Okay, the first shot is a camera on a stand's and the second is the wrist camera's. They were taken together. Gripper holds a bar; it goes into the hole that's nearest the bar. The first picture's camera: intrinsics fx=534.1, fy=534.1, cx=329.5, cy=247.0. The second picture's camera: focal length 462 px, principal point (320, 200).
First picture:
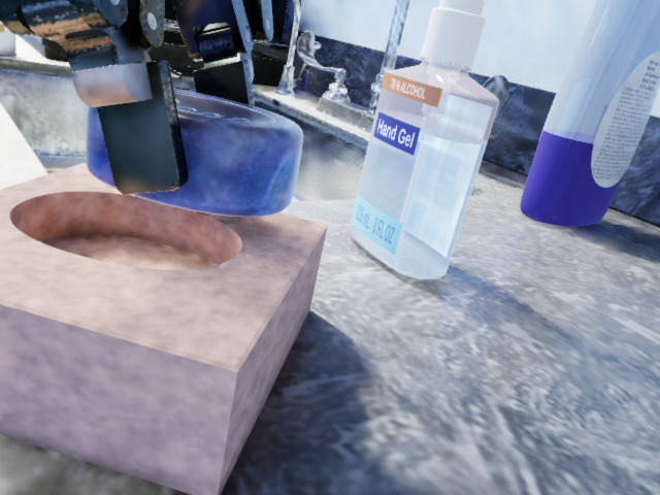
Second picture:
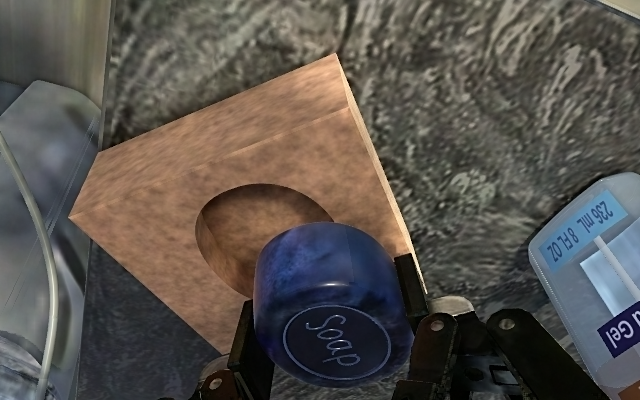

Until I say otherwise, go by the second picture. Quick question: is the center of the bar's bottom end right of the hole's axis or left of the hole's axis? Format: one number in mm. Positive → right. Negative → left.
21.6

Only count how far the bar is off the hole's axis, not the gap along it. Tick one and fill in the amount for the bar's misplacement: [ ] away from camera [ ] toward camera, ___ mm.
Away from camera, 4.9 mm

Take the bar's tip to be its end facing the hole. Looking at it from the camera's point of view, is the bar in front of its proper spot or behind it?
behind
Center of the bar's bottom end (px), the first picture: (191, 185)
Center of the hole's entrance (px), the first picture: (131, 226)
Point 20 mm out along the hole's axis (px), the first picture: (134, 169)
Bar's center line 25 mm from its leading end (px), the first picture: (199, 116)
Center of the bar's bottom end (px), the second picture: (330, 281)
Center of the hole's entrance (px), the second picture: (275, 252)
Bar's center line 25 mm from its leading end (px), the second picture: (337, 336)
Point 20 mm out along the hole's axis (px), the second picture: (276, 291)
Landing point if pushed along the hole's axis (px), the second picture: (327, 256)
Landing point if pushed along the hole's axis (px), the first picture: (187, 219)

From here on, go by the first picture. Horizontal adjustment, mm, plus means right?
-19.0 mm

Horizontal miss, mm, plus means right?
19.0 mm
